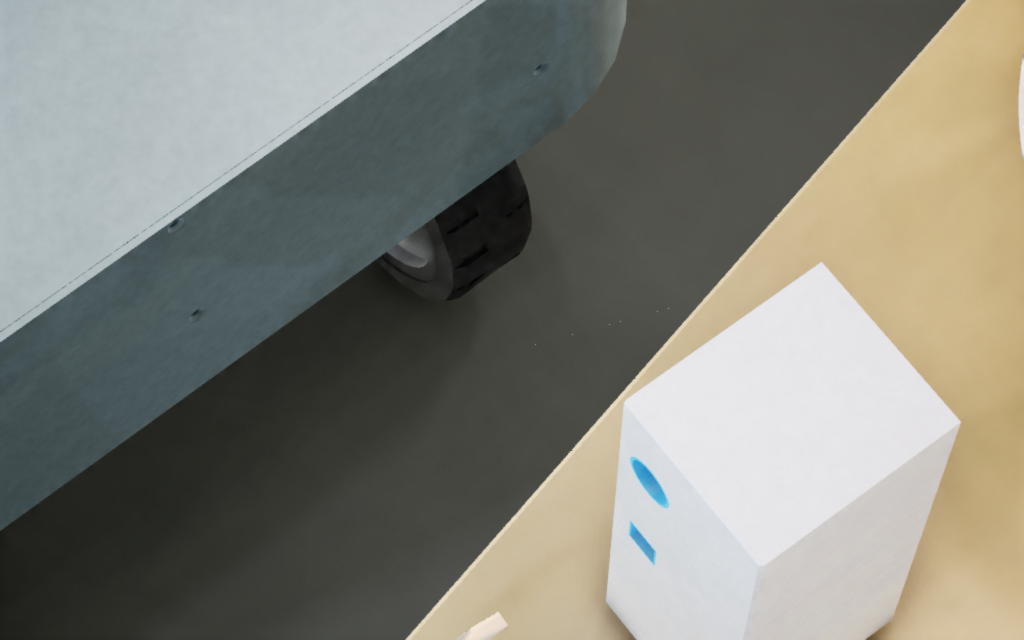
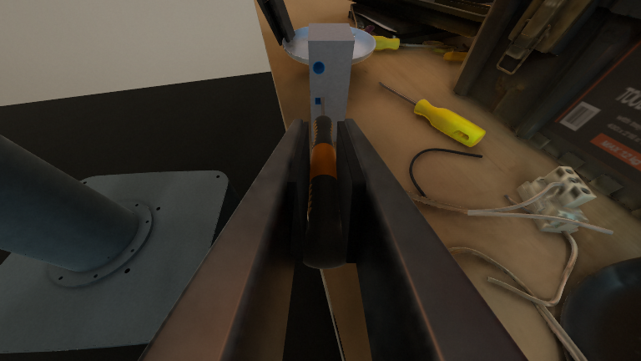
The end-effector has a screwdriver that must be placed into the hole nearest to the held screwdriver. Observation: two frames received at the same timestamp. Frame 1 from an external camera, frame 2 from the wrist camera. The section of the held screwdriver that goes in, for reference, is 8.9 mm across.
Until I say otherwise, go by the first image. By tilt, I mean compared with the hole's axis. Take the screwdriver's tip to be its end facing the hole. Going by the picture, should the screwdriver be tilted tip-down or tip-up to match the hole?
tip-up
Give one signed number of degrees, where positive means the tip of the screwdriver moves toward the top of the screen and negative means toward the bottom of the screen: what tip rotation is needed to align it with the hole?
3
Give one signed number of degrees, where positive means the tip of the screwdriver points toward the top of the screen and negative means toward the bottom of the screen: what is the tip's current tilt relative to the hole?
-3
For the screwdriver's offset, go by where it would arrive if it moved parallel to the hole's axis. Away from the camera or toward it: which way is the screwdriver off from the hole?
away
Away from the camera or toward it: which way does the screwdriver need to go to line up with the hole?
toward
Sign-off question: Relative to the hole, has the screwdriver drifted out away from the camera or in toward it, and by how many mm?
Out away from the camera, 7.1 mm
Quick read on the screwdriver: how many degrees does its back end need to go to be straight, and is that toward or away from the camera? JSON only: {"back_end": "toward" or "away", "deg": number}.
{"back_end": "away", "deg": 7}
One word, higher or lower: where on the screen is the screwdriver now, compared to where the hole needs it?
lower
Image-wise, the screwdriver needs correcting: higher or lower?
Higher
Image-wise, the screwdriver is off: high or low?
Low
